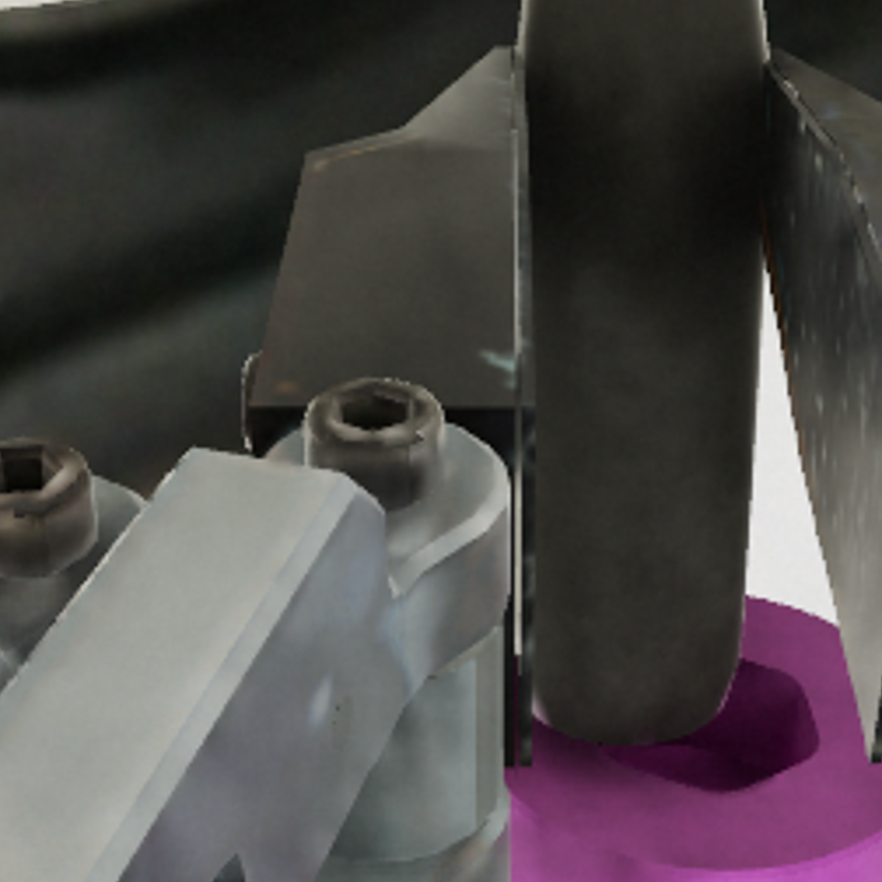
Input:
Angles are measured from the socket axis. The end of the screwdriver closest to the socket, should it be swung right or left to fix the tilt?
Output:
It should be swung left.
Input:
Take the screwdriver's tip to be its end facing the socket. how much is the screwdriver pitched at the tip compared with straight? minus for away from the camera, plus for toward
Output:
+3°
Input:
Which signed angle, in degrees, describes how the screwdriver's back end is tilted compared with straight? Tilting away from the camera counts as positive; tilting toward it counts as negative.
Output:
+3°
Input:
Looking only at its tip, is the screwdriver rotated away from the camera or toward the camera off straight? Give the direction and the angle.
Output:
Toward the camera, 3°
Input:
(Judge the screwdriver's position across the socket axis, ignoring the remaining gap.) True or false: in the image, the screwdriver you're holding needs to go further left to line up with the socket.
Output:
False
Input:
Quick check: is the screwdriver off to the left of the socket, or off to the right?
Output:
It's off to the left.
